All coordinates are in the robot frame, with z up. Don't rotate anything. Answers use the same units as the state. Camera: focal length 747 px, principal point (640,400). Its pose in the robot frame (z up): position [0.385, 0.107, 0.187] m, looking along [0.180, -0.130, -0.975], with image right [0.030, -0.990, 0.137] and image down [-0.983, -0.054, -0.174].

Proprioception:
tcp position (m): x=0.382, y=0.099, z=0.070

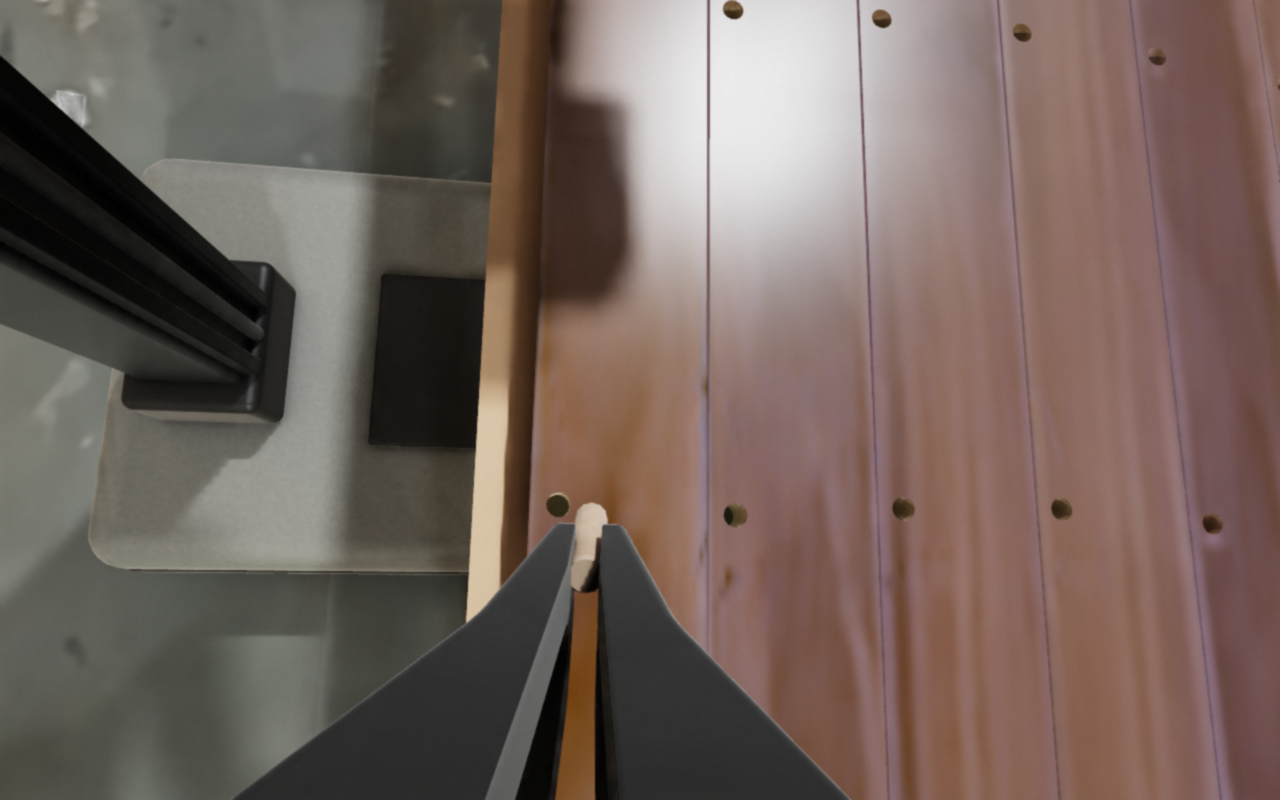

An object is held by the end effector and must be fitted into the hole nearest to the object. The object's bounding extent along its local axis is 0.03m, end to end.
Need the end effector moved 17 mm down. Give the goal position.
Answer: x=0.382, y=0.099, z=0.053

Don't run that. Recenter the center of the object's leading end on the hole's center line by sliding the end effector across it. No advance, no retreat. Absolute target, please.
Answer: x=0.385, y=0.104, z=0.070
